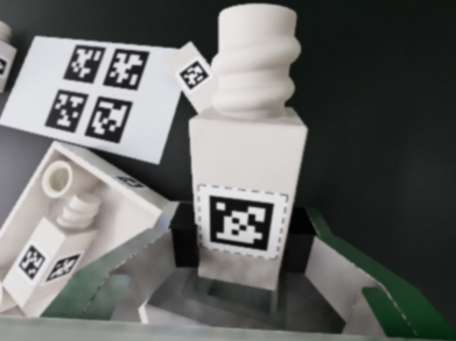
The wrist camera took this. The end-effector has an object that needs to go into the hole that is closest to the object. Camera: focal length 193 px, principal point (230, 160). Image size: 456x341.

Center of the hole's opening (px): (241, 263)
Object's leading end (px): (240, 251)
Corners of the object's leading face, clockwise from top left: (216, 223), (273, 232), (275, 292), (198, 277)
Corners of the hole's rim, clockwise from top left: (217, 229), (279, 244), (276, 316), (191, 289)
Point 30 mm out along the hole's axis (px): (245, 210)
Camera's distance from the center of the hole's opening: 9.8 cm
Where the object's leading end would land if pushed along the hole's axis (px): (240, 258)
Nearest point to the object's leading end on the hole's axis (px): (241, 257)
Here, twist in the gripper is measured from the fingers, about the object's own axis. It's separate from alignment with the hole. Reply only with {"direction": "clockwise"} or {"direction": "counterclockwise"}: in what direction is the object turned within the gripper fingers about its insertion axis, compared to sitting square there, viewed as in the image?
{"direction": "clockwise"}
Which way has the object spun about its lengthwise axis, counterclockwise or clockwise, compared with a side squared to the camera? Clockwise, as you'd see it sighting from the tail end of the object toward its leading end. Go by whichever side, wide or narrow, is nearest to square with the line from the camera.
Clockwise
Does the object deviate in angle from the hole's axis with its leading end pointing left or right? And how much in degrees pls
1° right
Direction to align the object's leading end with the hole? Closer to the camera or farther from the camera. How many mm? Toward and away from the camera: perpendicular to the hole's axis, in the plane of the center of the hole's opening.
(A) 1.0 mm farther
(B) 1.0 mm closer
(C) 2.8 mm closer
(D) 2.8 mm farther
C
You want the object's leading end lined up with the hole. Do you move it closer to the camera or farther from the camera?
Closer
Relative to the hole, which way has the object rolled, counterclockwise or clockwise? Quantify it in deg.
5° counterclockwise
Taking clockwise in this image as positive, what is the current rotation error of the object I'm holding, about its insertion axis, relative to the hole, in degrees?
-5°
